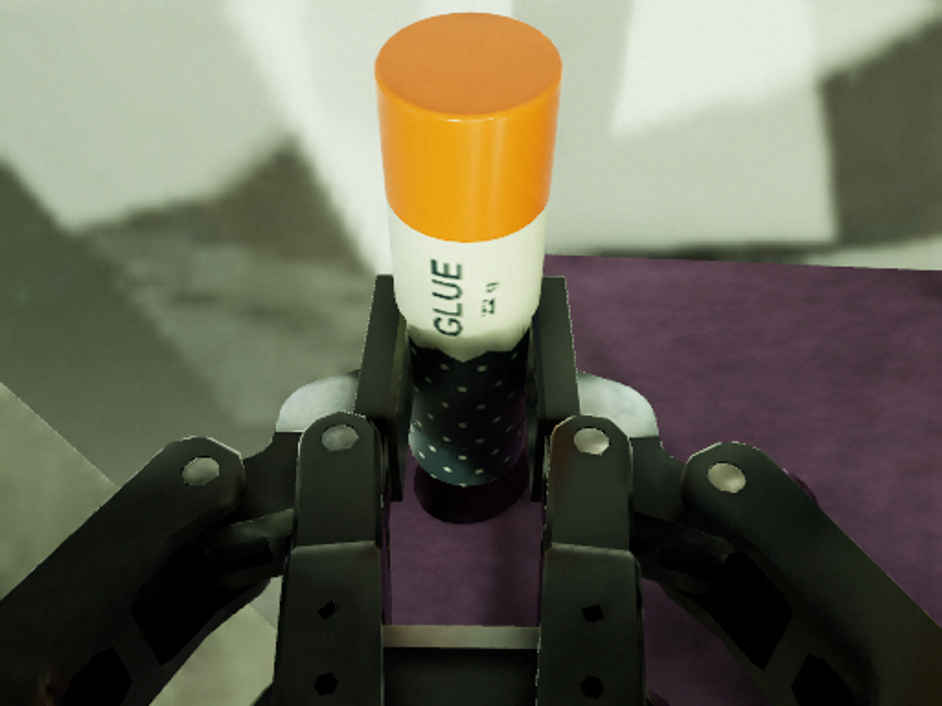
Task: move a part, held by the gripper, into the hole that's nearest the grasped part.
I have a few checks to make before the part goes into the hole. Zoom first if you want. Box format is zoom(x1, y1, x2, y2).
zoom(80, 80, 630, 630)
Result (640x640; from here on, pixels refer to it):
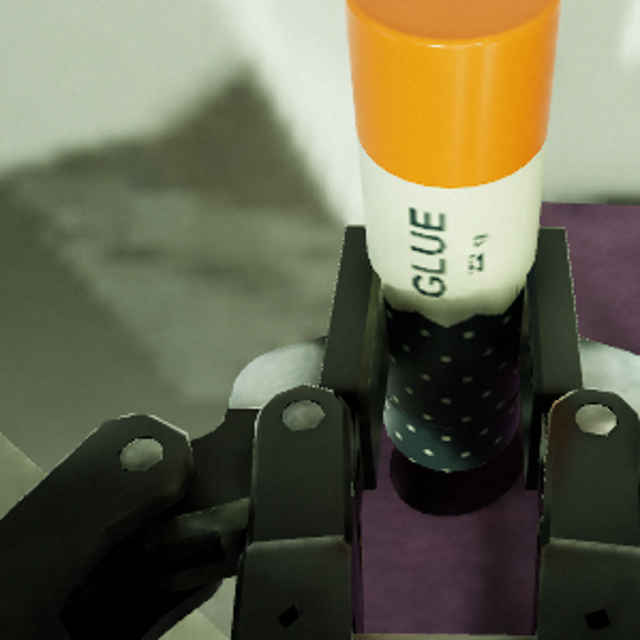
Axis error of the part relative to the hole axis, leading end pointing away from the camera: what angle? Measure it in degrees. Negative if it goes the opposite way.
11
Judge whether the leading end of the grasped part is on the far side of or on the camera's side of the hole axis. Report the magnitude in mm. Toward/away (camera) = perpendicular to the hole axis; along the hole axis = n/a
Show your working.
Leading end at (451, 413), hole at (457, 455)
Gap along the axis ≈ 4.9 mm
Pushed straight in, it lands at (457, 429)
Its miss has a component of 23.8 px away from the camera
Scale that way ≈ 3.97 px/mm
Offset = 23.8 / 3.97 = 6.0 mm
=> far side, 6.0 mm
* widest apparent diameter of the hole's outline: 143 px
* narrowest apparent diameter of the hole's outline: 111 px
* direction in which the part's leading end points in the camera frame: [0.01, 0.62, 0.78]
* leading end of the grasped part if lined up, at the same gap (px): (451, 439)
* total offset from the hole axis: 6.3 mm
